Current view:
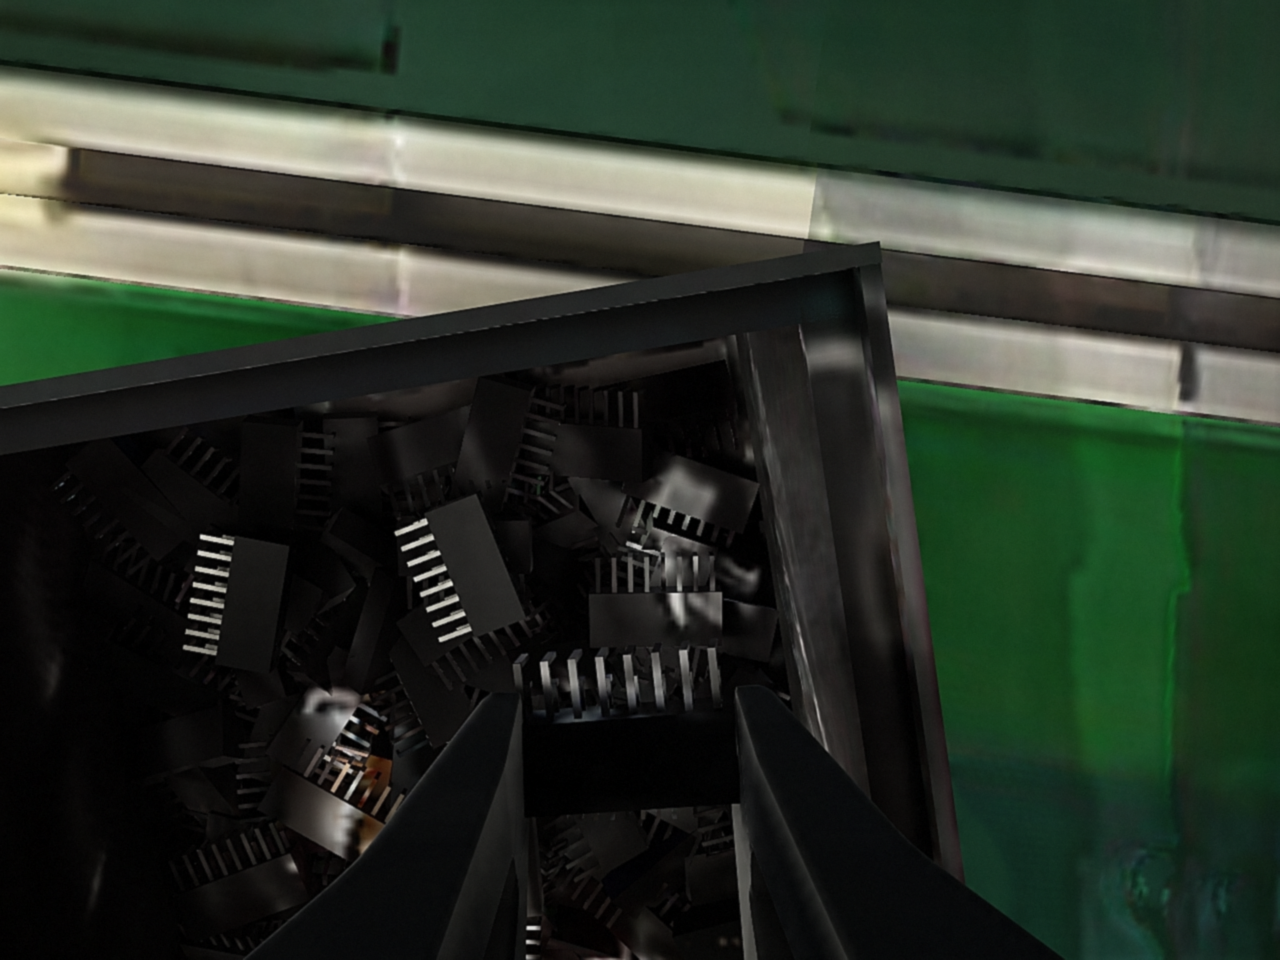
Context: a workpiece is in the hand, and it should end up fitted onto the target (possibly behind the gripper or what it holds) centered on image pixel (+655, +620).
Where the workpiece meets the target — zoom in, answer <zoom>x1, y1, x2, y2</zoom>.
<zoom>410, 400, 880, 870</zoom>
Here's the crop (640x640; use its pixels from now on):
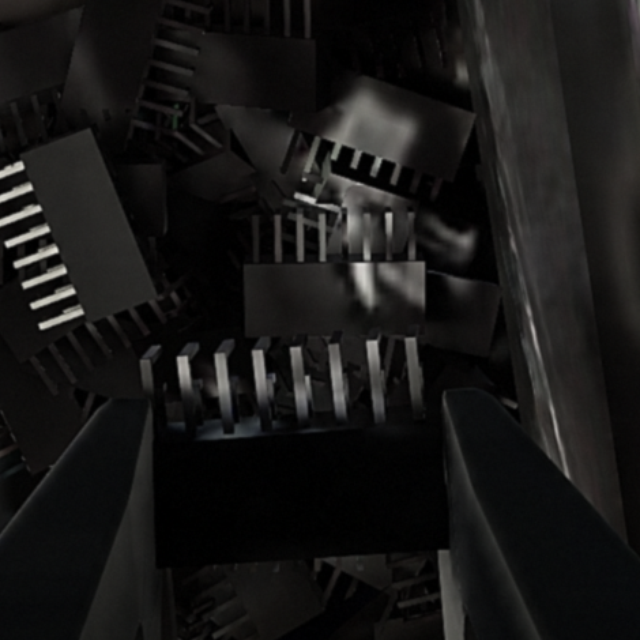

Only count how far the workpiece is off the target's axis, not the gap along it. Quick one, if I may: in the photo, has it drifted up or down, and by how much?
Up, 8.8 mm

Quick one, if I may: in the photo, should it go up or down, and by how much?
Down, 8.8 mm

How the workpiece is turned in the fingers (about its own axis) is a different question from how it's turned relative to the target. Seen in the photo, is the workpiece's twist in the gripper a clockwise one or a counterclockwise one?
It's a counterclockwise twist.

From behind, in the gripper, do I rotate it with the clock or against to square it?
with

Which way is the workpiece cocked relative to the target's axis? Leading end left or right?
Right

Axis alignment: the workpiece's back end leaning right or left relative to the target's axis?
Left

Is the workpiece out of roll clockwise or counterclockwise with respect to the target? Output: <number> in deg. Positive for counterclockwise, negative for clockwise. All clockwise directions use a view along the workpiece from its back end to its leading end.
5

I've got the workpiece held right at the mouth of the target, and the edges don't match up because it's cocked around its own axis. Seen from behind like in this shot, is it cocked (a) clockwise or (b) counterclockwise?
b

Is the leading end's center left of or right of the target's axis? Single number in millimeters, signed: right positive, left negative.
-3.6

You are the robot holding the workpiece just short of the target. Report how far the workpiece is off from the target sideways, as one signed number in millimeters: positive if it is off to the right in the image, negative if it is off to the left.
-3.6 mm

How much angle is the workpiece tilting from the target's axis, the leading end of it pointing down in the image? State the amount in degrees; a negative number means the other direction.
2

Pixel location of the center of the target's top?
(334, 299)

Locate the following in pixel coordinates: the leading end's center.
(294, 434)

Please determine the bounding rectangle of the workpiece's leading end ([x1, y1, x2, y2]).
[146, 326, 452, 542]

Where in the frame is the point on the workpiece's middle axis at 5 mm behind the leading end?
(285, 456)

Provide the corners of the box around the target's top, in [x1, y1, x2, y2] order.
[243, 260, 426, 338]

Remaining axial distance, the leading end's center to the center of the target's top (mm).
Hard to tell from nearly end-on: probably 65 to 85 mm. A look from the side would help.

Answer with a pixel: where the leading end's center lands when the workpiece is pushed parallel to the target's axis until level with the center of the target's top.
(303, 223)

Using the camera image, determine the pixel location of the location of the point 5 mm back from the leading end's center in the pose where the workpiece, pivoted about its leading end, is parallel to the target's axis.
(293, 459)

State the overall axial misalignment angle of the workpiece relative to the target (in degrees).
6
